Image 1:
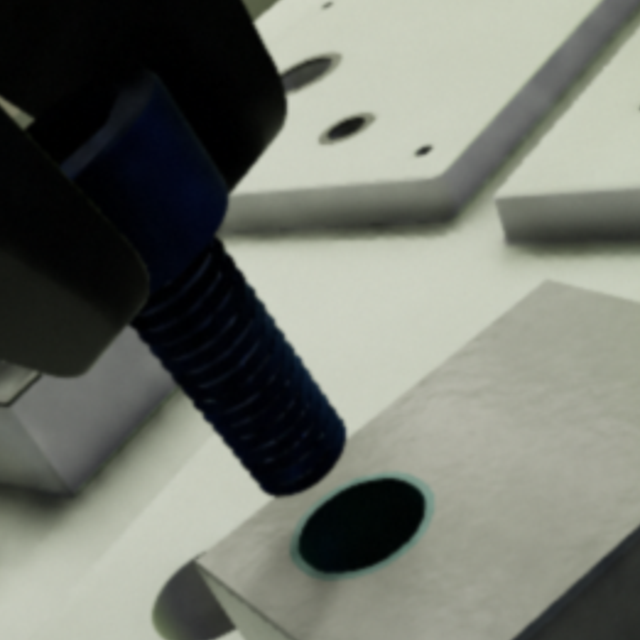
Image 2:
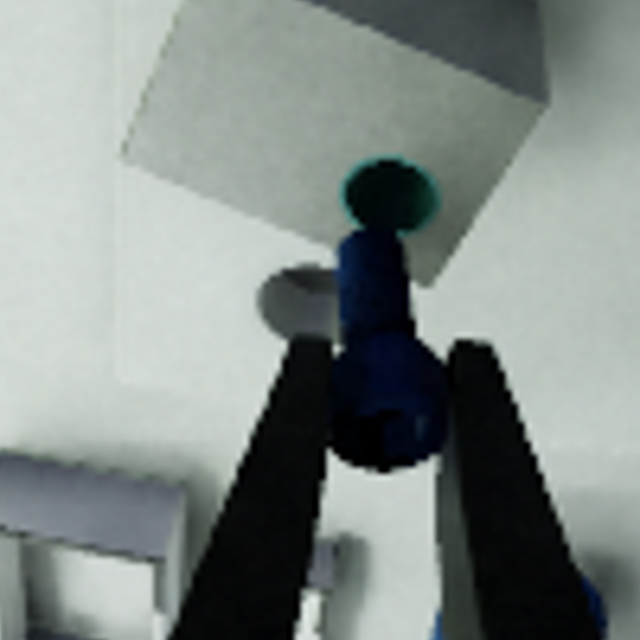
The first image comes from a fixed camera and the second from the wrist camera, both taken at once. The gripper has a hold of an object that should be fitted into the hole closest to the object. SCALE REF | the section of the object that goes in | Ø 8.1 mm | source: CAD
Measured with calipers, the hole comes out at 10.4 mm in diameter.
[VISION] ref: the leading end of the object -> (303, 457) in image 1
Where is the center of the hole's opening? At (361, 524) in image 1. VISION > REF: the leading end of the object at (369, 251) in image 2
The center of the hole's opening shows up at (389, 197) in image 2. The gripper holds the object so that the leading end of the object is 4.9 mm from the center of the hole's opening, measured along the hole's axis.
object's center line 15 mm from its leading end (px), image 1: (194, 309)
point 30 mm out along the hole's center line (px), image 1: (174, 149)
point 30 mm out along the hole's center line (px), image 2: (368, 374)
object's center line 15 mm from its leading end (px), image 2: (379, 340)
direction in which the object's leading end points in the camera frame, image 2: [-0.02, -0.52, 0.85]
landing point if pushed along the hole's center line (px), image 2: (373, 226)
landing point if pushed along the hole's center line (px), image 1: (328, 504)

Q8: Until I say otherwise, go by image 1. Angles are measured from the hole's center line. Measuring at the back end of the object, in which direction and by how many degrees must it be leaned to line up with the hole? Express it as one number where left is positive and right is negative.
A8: -7°

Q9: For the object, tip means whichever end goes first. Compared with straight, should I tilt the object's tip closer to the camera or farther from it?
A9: Closer to the camera.

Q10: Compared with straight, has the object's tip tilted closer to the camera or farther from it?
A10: Farther from the camera.

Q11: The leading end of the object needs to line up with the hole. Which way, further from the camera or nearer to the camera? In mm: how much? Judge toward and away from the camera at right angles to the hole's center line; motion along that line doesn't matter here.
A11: 4 mm nearer

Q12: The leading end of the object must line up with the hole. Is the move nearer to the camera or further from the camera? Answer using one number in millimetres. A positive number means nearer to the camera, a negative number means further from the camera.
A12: 4

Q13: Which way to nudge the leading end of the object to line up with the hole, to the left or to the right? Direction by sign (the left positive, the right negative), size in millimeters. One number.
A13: -2

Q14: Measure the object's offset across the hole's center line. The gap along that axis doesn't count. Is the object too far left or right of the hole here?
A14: left
